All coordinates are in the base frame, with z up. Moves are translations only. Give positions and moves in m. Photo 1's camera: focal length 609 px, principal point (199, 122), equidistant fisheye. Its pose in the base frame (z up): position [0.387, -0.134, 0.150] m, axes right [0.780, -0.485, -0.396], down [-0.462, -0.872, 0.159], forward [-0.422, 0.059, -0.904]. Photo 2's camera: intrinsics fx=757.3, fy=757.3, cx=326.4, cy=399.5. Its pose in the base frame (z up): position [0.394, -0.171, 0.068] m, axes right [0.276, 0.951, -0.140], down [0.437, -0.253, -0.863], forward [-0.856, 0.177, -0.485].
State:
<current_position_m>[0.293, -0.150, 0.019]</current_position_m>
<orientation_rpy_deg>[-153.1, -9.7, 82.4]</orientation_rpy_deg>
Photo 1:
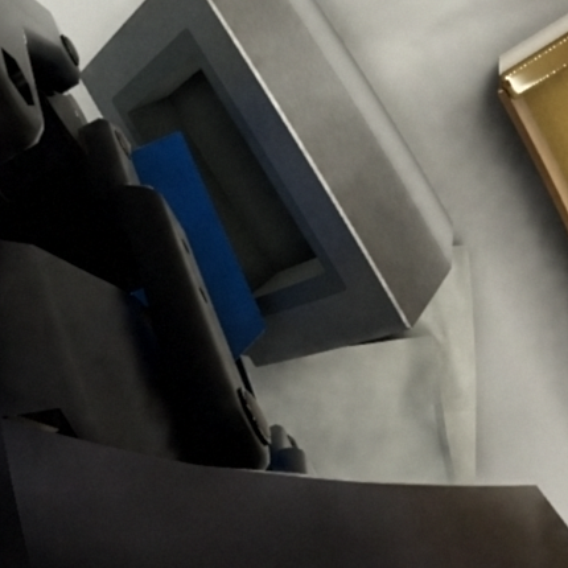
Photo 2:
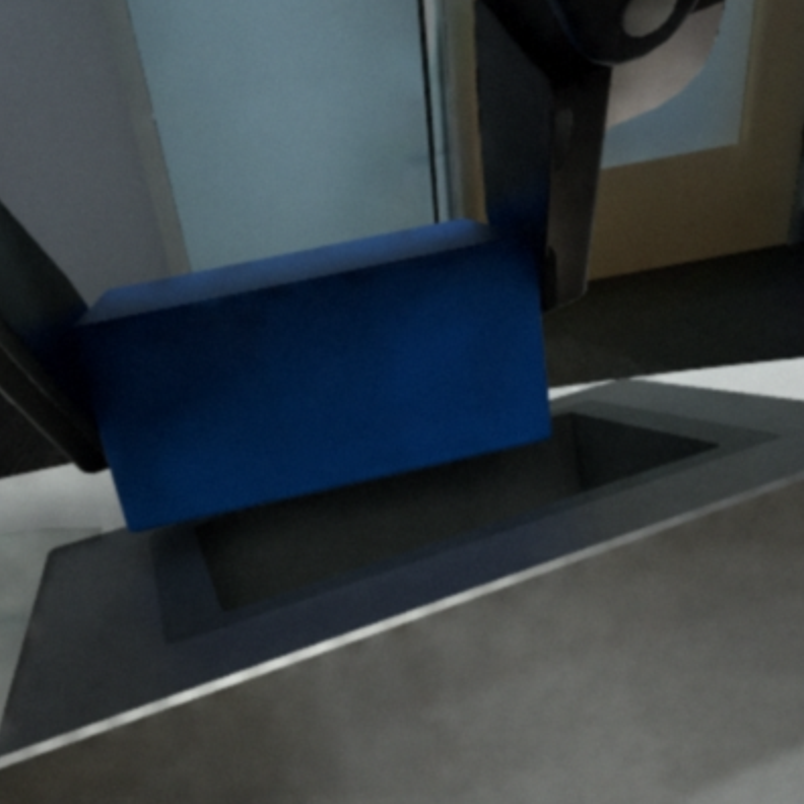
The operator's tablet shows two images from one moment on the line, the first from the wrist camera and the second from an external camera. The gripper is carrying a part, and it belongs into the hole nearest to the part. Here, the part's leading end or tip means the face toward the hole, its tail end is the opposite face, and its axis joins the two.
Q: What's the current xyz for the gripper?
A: [0.293, -0.150, 0.019]
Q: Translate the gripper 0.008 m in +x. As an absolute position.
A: [0.301, -0.150, 0.019]
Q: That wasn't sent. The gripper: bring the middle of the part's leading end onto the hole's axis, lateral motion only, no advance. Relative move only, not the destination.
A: [0.016, 0.010, 0.006]
